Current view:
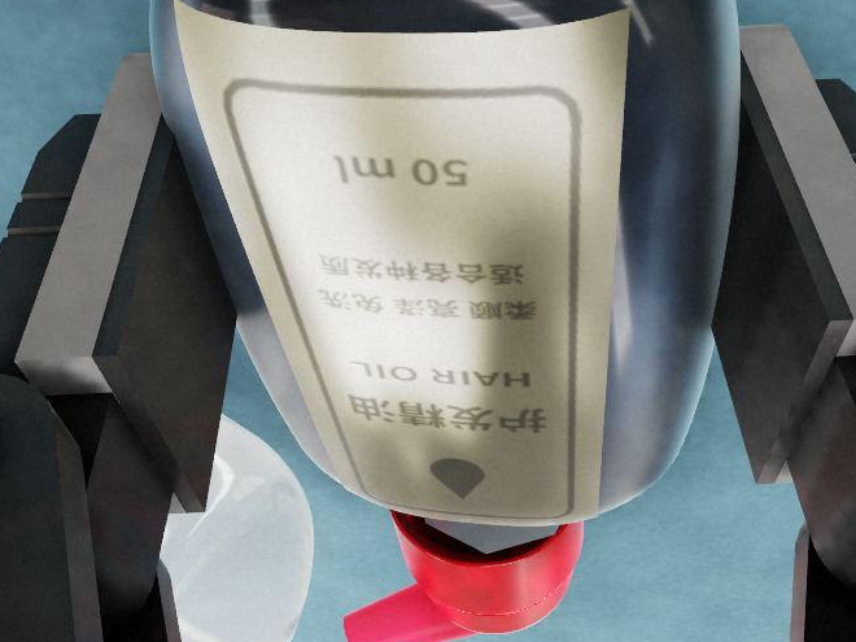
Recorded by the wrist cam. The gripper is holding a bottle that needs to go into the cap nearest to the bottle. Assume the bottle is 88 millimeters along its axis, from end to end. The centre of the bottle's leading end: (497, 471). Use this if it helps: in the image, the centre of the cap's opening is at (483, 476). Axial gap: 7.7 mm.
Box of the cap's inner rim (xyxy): [398, 409, 569, 553]
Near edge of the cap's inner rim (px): (494, 554)
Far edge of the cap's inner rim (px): (474, 408)
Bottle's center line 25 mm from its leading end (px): (485, 375)
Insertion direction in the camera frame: [0.09, 0.68, 0.72]
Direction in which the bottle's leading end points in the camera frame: [0.07, 0.62, 0.78]
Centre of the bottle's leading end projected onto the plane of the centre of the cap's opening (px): (500, 499)
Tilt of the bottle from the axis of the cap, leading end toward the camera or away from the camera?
Away
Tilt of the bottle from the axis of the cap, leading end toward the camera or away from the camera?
Away
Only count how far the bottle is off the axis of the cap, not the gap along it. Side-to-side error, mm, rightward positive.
2.1 mm
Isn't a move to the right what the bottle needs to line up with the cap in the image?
No
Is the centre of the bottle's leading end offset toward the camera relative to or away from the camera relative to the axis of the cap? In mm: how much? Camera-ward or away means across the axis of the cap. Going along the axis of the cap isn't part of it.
4.6 mm toward
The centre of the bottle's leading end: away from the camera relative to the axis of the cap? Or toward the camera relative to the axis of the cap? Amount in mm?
4.6 mm toward
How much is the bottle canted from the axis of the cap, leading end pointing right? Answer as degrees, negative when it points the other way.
0
